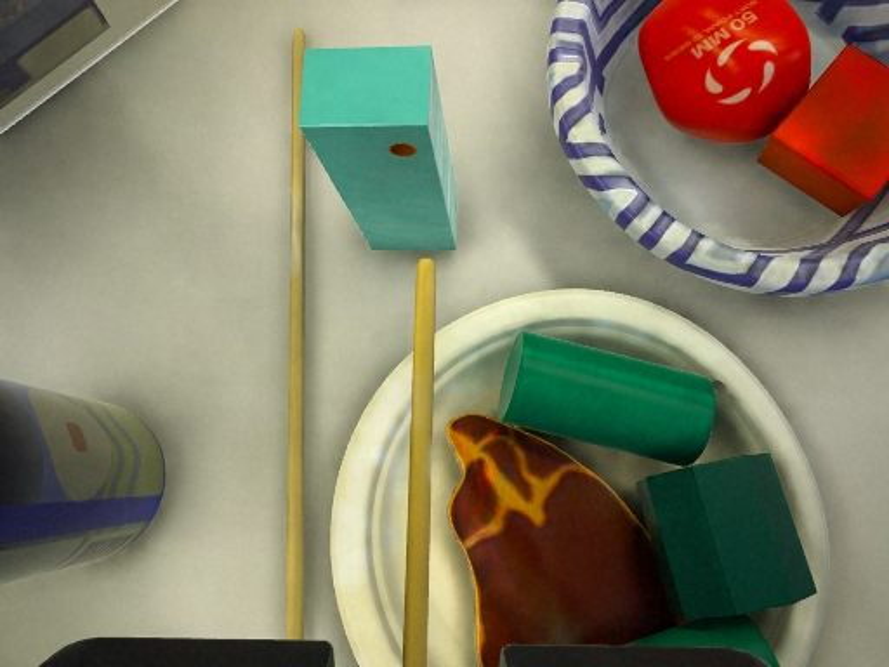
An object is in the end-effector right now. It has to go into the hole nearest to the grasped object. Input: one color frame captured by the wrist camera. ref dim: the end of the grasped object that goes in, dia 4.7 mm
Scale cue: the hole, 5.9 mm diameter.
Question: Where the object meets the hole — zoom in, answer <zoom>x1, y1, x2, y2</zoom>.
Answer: <zoom>290, 70, 580, 360</zoom>
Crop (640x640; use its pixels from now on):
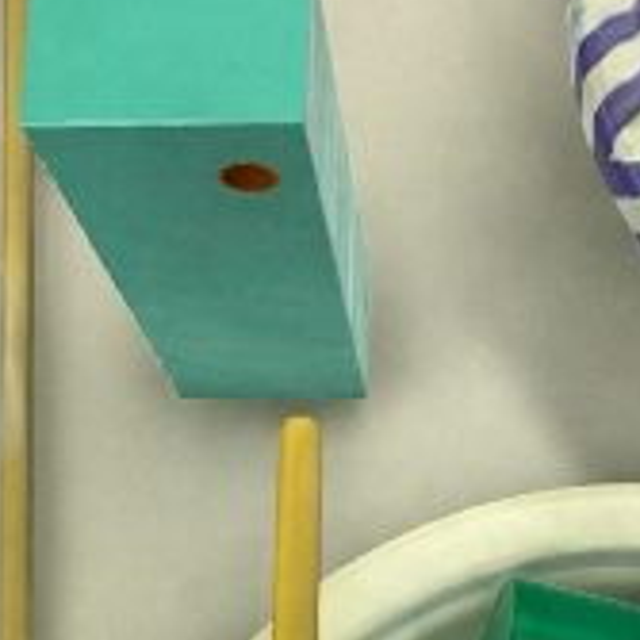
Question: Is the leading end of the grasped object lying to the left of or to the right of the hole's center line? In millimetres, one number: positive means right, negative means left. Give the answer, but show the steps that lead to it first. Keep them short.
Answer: Leading end at (301, 421), hole at (248, 177)
Gap along the axis ≈ 28.9 mm
Pushed straight in, it lands at (312, 170)
Its miss has a component of 63.2 px right
Scale that way ≈ 9.07 px/mm
Offset = 63.2 / 9.07 = 7.0 mm
Final answer: 7.0
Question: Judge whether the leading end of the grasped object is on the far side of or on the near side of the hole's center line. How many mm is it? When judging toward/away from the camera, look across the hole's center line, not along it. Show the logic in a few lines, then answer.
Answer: Leading end at (301, 421), hole at (248, 177)
Gap along the axis ≈ 28.9 mm
Pushed straight in, it lands at (312, 170)
Its miss has a component of 10.7 px to the near side
Scale that way ≈ 4.36 px/mm
Offset = 10.7 / 4.36 = 2.5 mm
Final answer: 2.5 mm to the near side
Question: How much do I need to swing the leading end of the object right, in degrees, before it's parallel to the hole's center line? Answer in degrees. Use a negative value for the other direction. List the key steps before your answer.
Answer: Leading end at (301, 421)
10 mm back along its center line: (298, 512)
If it were straight, that would be at (297, 513)
The difference has a component of 1.1 px right
At about 9.61 px/mm, that's 1.1 / 9.61 = 0.1 mm
Its back end leans asin(0.1 / 10) = 1° that way, so its leading end points left
Final answer: 1
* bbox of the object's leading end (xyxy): [280, 414, 322, 428]
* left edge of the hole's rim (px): (221, 175)
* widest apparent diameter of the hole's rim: 54 px
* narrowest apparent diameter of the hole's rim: 26 px
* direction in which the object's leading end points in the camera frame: [0.02, -0.97, 0.23]
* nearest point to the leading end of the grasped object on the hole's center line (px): (235, 425)
